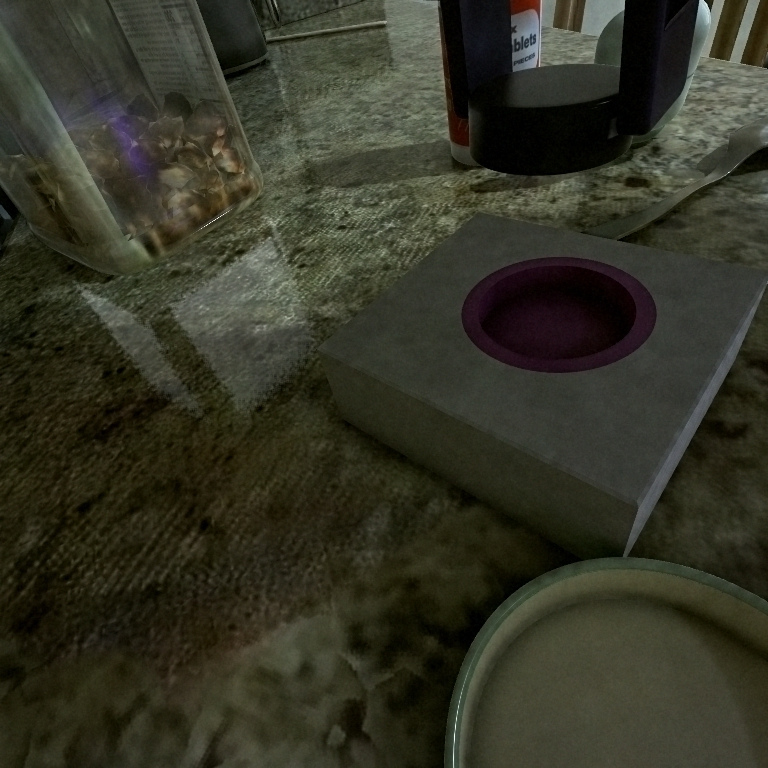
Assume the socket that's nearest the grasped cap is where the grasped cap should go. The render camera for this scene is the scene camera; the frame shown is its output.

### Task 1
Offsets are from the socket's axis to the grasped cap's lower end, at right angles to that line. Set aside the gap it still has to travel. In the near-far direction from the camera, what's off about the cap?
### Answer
It's too far from the camera.

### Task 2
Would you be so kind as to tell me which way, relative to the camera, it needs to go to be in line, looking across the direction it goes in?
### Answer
Toward the camera

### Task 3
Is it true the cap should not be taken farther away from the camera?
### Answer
Yes

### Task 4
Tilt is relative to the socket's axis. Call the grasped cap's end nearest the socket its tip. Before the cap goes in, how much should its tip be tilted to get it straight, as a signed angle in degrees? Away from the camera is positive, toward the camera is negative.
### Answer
+3°

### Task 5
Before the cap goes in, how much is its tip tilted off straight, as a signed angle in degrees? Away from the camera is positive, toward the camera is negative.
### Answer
-3°

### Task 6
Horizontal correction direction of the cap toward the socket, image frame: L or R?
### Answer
R

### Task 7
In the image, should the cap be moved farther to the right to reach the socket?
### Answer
Yes

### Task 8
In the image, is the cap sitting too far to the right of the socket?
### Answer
No

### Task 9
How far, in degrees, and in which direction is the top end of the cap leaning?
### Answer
2° to the right

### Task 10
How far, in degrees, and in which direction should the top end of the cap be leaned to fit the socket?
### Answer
2° to the left

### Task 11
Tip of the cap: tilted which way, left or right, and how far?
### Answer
2° to the left
